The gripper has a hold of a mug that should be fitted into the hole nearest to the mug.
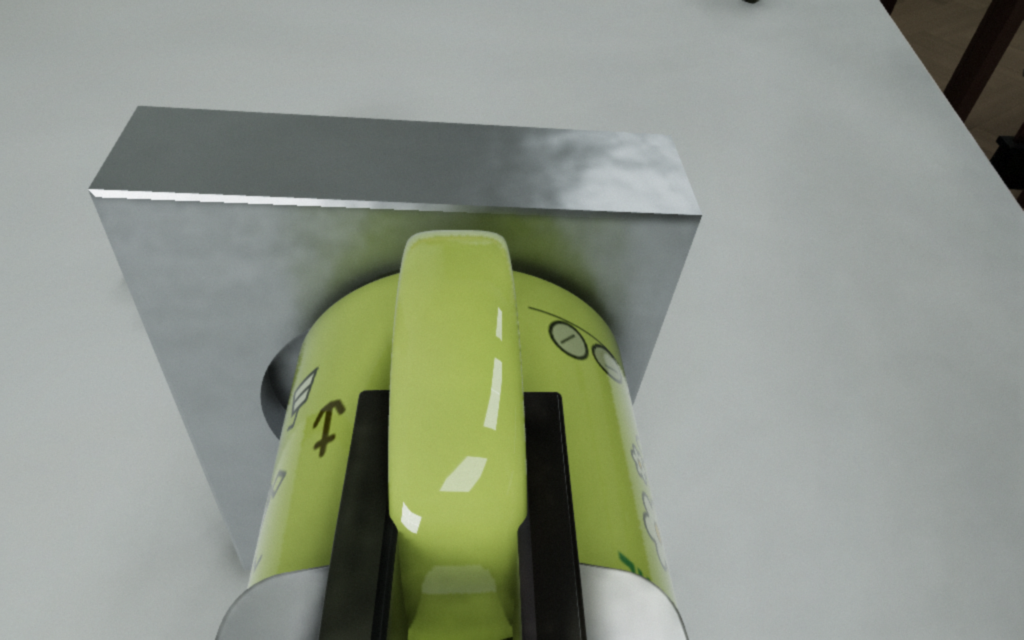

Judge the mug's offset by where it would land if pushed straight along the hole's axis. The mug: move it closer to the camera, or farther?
Farther
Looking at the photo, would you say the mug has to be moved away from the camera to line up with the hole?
Yes
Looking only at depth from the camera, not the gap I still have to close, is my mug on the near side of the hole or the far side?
It's on the near side.
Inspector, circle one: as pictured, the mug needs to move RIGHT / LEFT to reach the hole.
Left
